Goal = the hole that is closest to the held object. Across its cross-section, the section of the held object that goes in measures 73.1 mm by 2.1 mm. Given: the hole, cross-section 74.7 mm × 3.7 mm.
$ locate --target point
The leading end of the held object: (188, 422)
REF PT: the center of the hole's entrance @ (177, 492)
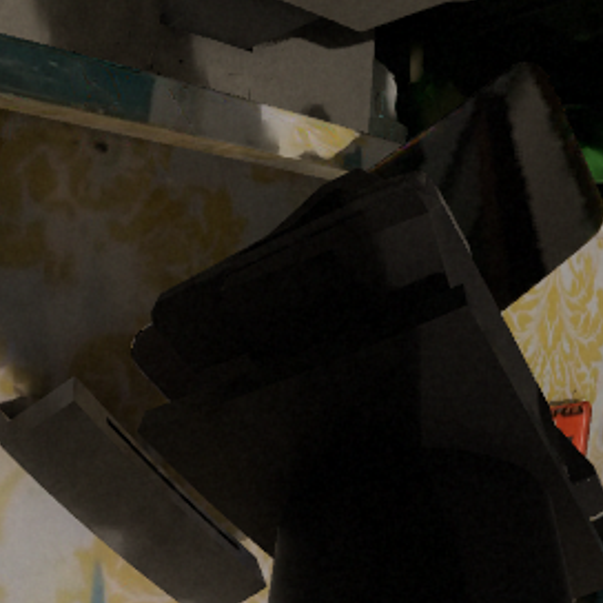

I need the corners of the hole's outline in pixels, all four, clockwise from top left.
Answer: (106, 416), (239, 547), (241, 553), (106, 422)
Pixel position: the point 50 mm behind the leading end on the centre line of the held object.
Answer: (312, 339)
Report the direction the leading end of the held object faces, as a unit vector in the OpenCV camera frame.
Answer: [-0.81, 0.57, -0.10]
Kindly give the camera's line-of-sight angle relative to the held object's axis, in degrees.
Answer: 74°
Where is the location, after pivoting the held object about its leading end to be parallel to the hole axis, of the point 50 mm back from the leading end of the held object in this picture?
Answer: (311, 337)
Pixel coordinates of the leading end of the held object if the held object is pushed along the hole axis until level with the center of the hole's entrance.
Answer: (146, 451)
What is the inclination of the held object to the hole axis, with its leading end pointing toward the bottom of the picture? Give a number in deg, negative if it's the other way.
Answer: -1
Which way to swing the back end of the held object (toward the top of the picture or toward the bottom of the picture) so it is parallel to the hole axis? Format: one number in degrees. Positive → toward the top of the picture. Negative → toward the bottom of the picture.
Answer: 1
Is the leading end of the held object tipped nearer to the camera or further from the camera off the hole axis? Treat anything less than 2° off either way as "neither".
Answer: Further
